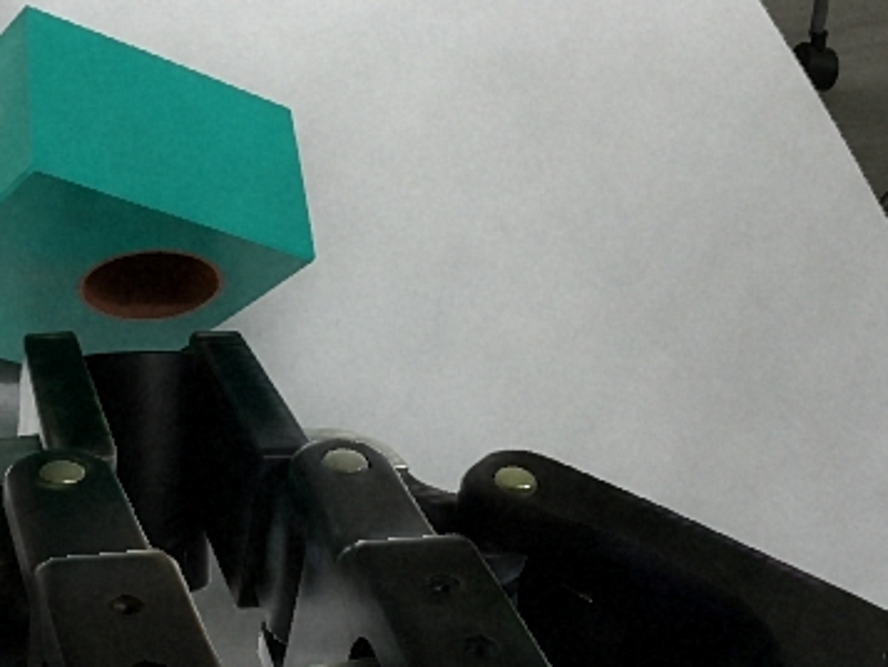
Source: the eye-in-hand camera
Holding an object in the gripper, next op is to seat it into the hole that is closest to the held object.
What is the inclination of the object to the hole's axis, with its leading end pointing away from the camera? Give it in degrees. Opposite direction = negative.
-23
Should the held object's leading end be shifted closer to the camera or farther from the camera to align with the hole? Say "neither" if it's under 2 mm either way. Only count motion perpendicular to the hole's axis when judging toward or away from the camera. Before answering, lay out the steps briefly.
Leading end at (138, 353), hole at (150, 287)
Gap along the axis ≈ 7.8 mm
Pushed straight in, it lands at (135, 303)
Its miss has a component of 15.4 px farther from the camera
Scale that way ≈ 3.47 px/mm
Offset = 15.4 / 3.47 = 4.4 mm
Answer: closer
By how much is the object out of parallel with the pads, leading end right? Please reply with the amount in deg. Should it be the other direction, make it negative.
0
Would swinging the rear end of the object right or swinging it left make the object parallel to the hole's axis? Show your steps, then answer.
Leading end at (138, 353)
20 mm back along its center line: (141, 500)
If it were straight, that would be at (146, 491)
The difference has a component of 5.6 px left
At about 7.51 px/mm, that's 5.6 / 7.51 = 0.7 mm
Its rear end leans asin(0.7 / 20) = 2° that way, so its leading end points right
Answer: right
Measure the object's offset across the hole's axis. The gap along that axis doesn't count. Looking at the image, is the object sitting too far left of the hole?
Yes
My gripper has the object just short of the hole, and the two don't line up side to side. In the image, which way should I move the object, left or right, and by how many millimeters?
Right, 2.3 mm
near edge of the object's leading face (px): (137, 350)
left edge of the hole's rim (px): (82, 292)
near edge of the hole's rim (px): (148, 252)
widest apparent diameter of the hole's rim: 136 px
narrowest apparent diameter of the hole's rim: 66 px
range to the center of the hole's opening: 17.3 cm
